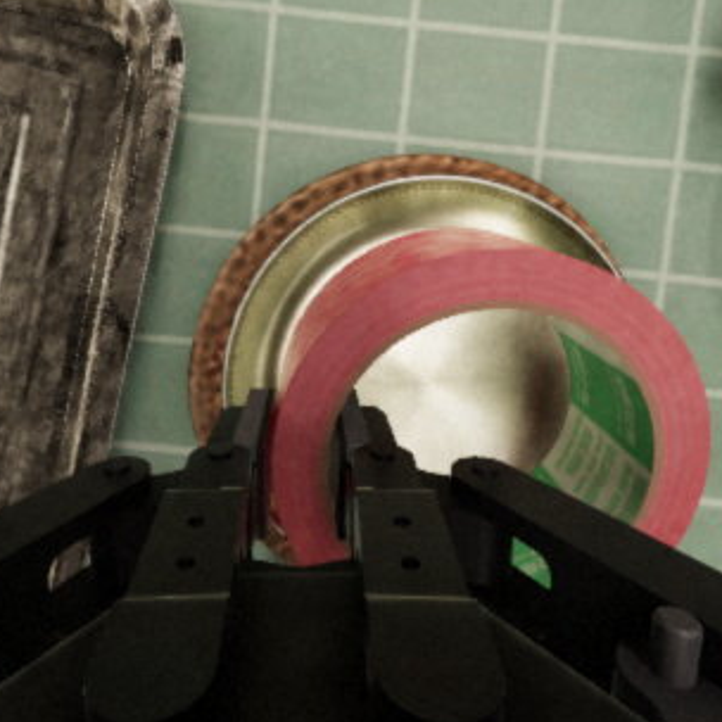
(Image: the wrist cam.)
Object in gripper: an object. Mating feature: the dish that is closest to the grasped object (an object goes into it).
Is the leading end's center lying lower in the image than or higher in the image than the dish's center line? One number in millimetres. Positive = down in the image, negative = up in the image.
-1.3
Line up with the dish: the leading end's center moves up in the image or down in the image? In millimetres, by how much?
Down, 1.3 mm
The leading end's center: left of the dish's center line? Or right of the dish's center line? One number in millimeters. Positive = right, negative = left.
0.3
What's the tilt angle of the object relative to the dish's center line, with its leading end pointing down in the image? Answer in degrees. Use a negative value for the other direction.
-9.7
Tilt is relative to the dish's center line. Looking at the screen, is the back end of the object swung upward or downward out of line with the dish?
downward
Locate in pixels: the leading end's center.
(445,395)
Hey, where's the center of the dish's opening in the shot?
(437,392)
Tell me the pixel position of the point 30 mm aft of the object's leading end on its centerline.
(474,442)
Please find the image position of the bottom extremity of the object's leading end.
(437,543)
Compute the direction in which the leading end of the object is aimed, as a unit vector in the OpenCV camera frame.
[0.00, -0.22, 0.97]
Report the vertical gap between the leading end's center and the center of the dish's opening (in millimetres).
10.4 mm
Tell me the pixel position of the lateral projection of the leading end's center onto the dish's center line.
(444,400)
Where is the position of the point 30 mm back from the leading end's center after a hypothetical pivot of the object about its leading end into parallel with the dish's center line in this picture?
(473,423)
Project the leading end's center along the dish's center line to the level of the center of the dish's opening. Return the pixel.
(438,388)
